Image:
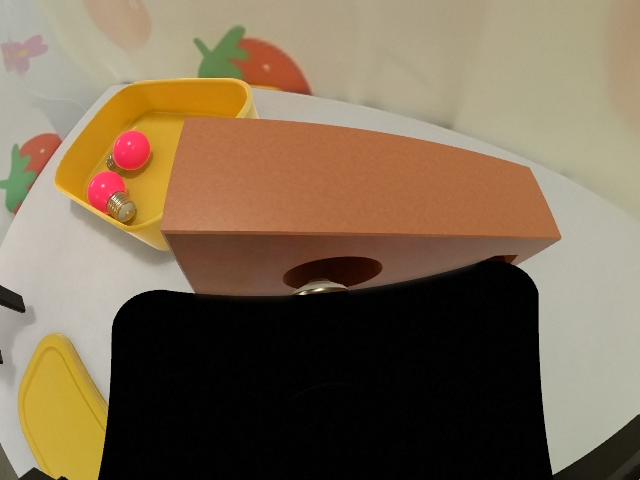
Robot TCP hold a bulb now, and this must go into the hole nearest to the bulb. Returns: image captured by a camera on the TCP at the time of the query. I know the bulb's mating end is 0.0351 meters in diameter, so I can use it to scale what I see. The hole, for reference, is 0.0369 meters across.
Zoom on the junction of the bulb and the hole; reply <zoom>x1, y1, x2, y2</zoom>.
<zoom>210, 130, 430, 350</zoom>
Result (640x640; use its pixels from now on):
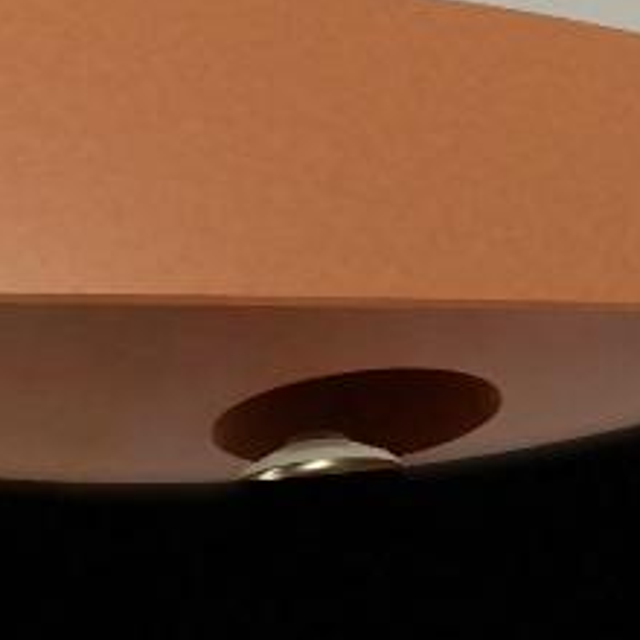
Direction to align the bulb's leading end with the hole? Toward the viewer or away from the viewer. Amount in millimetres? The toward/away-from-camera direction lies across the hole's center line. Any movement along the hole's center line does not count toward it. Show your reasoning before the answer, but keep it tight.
Leading end at [314, 434], hole at [357, 424]
Gap along the axis ≈ 1.1 mm
Pushed straight in, it lands at [313, 425]
Its miss has a component of 4.5 px toward the viewer
Scale that way ≈ 2.47 px/mm
Offset = 4.5 / 2.47 = 1.8 mm
Final answer: Away, 1.8 mm
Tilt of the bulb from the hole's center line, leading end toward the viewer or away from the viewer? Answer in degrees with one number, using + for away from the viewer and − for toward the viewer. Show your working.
Leading end at [314, 434]
10 mm back along its center line: [324, 513]
If it were straight, that would be at [323, 512]
The difference has a component of 0.8 px away from the viewer
At about 1.76 px/mm, that's 0.8 / 1.76 = 0.5 mm
Its rear end leans asin(0.5 / 10) = 3° that way, so its leading end points toward the viewer
Final answer: -3
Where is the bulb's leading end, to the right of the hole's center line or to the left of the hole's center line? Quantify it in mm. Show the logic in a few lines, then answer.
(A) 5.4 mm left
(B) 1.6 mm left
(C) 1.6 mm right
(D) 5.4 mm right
Leading end at [314, 434], hole at [357, 424]
Gap along the axis ≈ 1.1 mm
Pushed straight in, it lands at [313, 425]
Its miss has a component of 43.5 px to the left
Scale that way ≈ 8.02 px/mm
Offset = 43.5 / 8.02 = 5.4 mm
Final answer: A
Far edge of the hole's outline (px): [359, 463]
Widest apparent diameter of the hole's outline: 293 px
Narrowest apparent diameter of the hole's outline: 92 px
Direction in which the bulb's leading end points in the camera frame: [-0.11, -0.92, 0.38]
